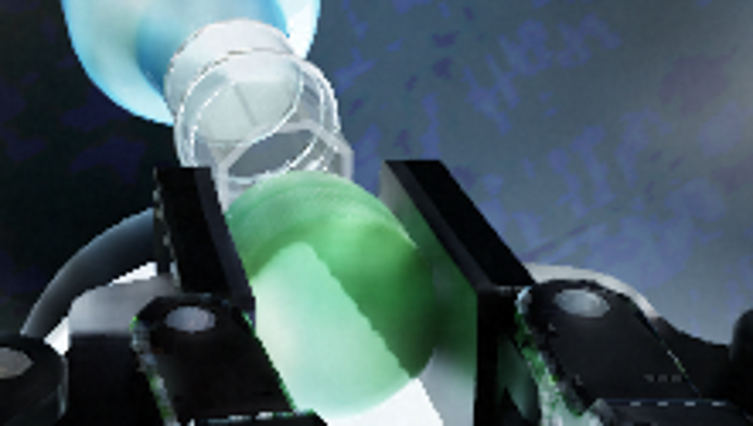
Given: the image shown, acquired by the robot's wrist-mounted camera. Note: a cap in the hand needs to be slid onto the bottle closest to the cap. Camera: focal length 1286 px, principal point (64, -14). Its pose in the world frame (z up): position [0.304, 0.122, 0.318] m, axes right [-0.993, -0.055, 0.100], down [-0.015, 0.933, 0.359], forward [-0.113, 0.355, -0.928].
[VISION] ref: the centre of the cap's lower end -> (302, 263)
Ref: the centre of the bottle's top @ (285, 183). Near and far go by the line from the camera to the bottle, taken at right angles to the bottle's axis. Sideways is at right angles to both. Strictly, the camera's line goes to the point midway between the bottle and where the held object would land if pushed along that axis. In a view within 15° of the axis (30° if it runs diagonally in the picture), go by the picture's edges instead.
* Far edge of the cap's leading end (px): (344, 345)
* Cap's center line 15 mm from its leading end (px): (328, 310)
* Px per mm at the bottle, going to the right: 7.1
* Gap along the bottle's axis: 18.0 mm
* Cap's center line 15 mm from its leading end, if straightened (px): (337, 334)
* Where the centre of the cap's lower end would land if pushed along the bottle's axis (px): (268, 192)
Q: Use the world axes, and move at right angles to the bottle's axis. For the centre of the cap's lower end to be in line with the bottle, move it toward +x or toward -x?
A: -x
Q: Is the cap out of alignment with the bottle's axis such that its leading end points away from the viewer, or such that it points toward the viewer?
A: Away
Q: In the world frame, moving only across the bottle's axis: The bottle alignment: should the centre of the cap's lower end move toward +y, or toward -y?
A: -y
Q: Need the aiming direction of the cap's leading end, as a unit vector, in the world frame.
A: [-0.09, 0.21, -0.97]
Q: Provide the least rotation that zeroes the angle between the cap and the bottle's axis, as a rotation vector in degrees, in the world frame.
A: [-12, -5, 0]
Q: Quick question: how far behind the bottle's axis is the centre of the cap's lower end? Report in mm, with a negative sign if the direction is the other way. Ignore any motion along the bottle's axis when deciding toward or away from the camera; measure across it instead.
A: 0.1
